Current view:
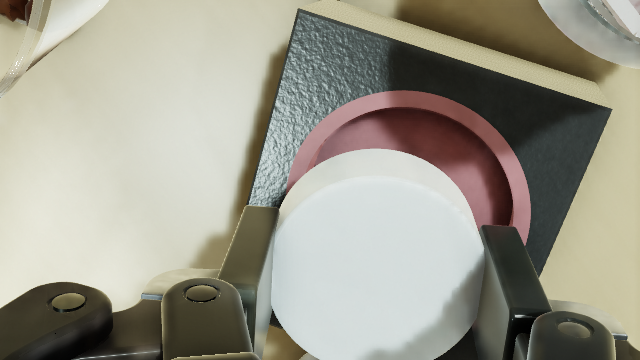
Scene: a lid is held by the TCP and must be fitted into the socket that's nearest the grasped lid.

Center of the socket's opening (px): (403, 211)
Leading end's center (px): (374, 244)
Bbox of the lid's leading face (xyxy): [273, 148, 476, 332]
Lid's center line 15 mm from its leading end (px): (375, 276)
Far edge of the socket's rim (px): (368, 299)
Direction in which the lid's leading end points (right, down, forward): [0.05, -0.35, 0.94]
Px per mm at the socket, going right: 4.3
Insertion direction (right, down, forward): [0.23, -0.30, 0.93]
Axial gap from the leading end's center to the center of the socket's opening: 16 mm
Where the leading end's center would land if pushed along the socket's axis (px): (384, 219)
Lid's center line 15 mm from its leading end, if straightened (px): (361, 272)
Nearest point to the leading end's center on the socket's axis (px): (394, 236)
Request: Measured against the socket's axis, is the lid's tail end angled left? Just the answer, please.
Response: No
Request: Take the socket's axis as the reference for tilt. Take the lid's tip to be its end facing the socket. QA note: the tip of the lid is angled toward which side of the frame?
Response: Left
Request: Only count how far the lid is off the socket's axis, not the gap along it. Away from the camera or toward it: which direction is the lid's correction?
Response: Toward the camera.
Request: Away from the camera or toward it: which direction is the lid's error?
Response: Away from the camera.
